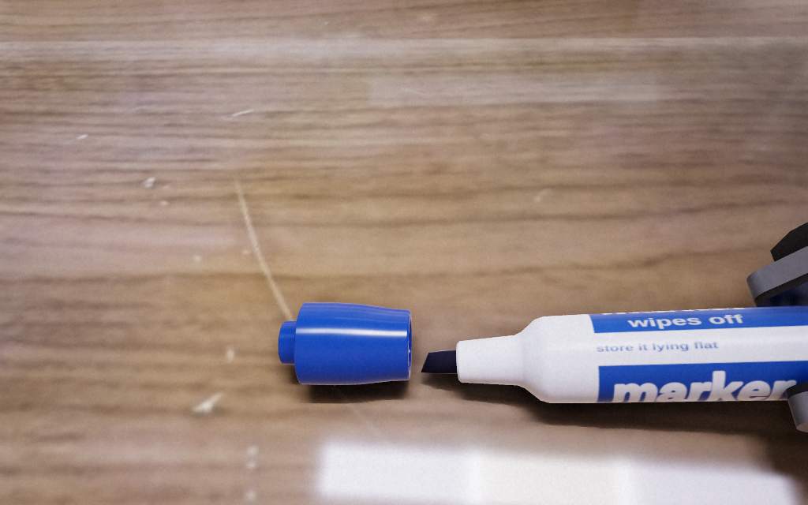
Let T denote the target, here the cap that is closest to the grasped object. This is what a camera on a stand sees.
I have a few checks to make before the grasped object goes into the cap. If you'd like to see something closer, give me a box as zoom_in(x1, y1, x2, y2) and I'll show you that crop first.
zoom_in(380, 290, 570, 480)
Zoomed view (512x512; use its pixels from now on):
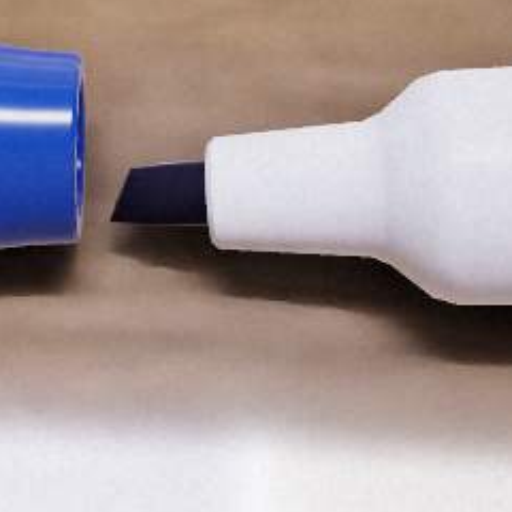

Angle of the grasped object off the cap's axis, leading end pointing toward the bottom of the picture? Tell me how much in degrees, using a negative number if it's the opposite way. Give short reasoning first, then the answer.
Leading end at x=106, y=205
20 mm back along its center line: x=355, y=198
If it were straight, that would be at x=353, y=210
The difference has a component of 12.3 px toward the top of the picture
At about 12.74 px/mm, that's 12.3 / 12.74 = 1.0 mm
Its tail end leans asin(1.0 / 20) = 3° that way, so its leading end points toward the bottom of the picture
So: 3

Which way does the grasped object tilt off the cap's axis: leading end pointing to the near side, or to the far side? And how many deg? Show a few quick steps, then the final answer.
If it were straight, the grasped object would be seen about 88° from end-on
It's seen about 81° from end-on
Its tail end leans 88 - 81 = 7° to the near side, so its leading end points to the far side
So: 7 degrees to the far side

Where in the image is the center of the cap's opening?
x=80, y=146

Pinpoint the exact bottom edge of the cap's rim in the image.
x=79, y=214

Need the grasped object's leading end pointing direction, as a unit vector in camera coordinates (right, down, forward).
[-0.98, 0.06, 0.18]

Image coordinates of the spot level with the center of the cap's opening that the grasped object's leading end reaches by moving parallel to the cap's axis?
x=80, y=205
